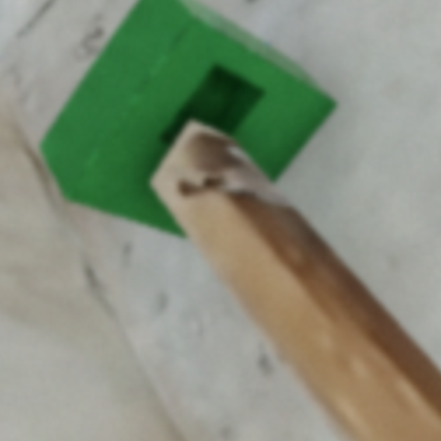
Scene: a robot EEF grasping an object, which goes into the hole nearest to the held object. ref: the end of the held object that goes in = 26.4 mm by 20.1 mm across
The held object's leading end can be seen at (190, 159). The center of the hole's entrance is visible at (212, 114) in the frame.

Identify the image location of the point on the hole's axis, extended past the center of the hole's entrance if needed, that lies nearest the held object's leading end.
(216, 119)

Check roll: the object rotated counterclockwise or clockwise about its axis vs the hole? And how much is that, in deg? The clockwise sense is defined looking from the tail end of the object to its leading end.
counterclockwise, 1 degree

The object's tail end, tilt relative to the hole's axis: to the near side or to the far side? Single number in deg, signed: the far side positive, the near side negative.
-3

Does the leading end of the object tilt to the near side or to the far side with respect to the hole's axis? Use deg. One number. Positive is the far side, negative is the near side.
3

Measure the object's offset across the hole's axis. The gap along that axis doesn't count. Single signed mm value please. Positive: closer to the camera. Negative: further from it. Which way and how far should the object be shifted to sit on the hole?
7.3

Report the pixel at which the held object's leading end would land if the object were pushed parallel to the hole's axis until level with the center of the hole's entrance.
(187, 154)

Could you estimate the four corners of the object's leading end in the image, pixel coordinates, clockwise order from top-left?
(190, 119), (232, 138), (191, 197), (148, 180)

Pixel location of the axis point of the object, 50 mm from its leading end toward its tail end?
(254, 244)

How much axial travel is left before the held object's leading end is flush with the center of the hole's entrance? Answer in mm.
3.2 mm
